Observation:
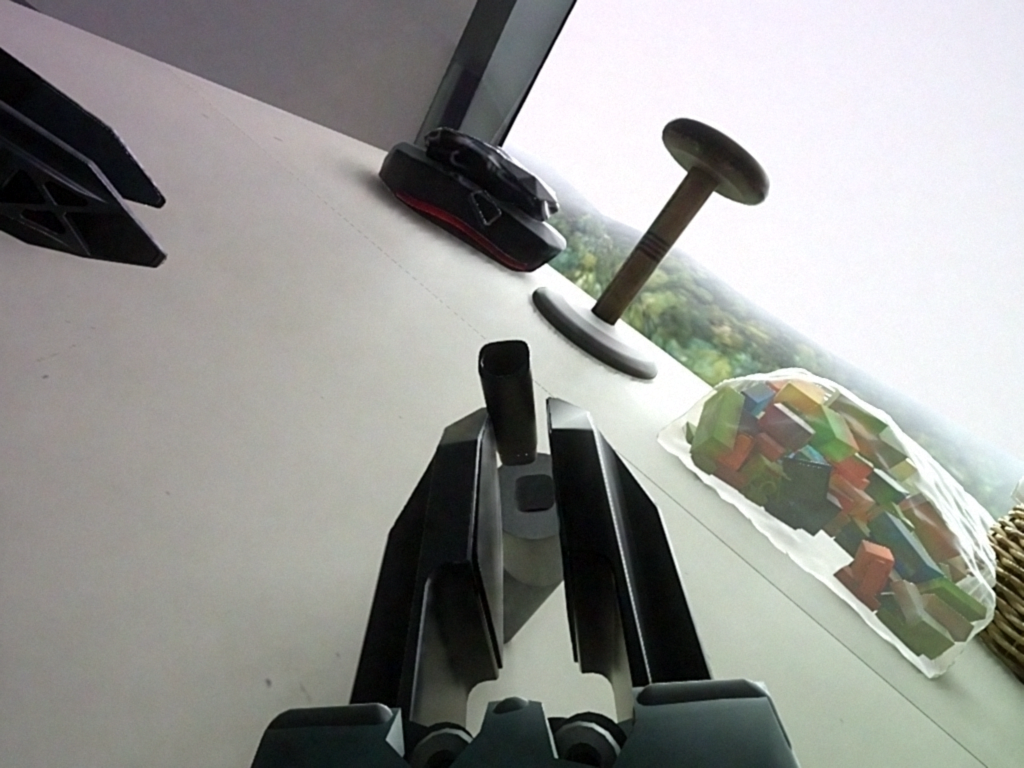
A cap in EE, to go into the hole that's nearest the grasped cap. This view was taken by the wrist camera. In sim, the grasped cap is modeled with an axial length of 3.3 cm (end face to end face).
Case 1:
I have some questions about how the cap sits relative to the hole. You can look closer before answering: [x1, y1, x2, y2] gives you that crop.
[410, 350, 620, 560]
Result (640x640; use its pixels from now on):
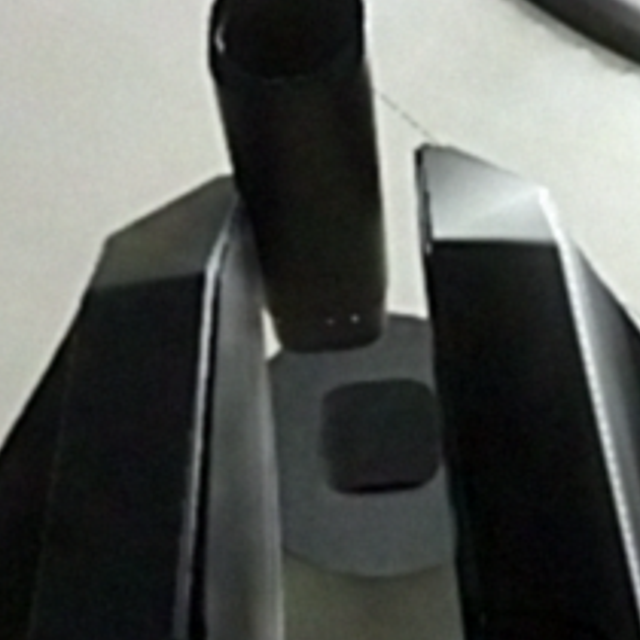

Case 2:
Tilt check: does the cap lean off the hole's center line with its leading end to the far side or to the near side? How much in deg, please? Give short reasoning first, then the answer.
If it were straight, the cap would be seen about 34° from end-on
It's seen about 33° from end-on
Its rear end leans 34 - 33 = 1° to the near side, so its leading end points to the far side
=> 1 degree to the far side

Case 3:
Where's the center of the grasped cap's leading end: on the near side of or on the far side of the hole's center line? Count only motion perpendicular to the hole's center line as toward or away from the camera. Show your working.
Leading end at (329, 305), hole at (378, 435)
Gap along the axis ≈ 17.2 mm
Pushed straight in, it lands at (343, 412)
Its miss has a component of 26.3 px to the far side
Scale that way ≈ 9.89 px/mm
Offset = 26.3 / 9.89 = 2.7 mm
=> far side

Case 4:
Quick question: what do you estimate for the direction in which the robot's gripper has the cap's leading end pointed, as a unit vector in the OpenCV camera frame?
[0.09, 0.65, 0.75]

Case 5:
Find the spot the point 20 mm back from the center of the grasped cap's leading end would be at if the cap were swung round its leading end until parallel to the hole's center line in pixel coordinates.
(309, 147)
